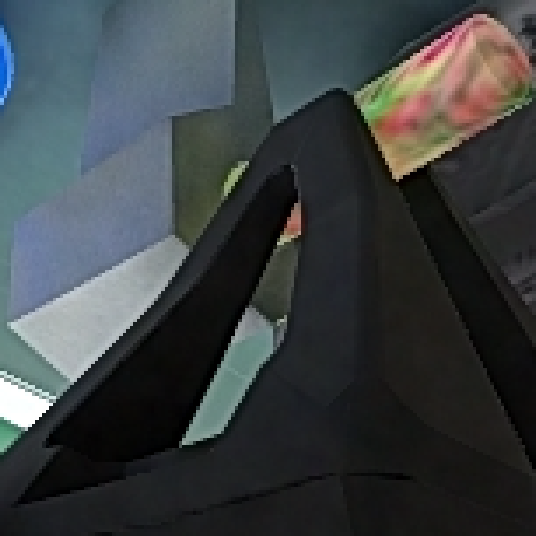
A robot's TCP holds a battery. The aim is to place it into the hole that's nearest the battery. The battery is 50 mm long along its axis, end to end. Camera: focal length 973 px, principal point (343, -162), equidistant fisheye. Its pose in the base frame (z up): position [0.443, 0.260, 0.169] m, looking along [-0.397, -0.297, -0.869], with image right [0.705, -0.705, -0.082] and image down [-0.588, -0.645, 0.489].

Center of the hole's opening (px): (261, 206)
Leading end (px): (252, 210)
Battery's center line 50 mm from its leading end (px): (509, 53)
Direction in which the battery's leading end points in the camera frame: [-0.73, 0.59, 0.35]
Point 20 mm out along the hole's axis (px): (349, 154)
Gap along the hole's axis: 1.6 mm
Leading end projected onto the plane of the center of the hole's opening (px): (246, 214)

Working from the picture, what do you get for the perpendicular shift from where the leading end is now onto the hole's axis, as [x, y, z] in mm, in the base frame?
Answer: [0.0, -2.7, -3.4]

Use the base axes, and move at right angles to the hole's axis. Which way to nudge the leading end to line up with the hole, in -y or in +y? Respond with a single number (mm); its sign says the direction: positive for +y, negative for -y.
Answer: -2.7

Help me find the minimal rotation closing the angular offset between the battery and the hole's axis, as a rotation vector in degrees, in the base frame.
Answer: [0, -3, 2]

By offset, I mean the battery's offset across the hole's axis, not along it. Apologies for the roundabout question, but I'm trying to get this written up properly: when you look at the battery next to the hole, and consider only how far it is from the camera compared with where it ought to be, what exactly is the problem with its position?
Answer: It's too close to the camera

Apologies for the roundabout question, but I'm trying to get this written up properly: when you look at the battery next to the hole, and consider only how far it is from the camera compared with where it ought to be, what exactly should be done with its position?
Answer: Move it farther from the camera

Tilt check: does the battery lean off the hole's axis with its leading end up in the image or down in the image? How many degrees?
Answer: 0°

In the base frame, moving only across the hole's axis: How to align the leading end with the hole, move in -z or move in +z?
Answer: -z

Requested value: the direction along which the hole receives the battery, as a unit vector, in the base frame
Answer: [-1.00, 0.00, 0.00]

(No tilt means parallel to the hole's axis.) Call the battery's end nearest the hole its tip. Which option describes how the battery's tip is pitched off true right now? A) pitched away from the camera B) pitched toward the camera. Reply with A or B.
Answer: B
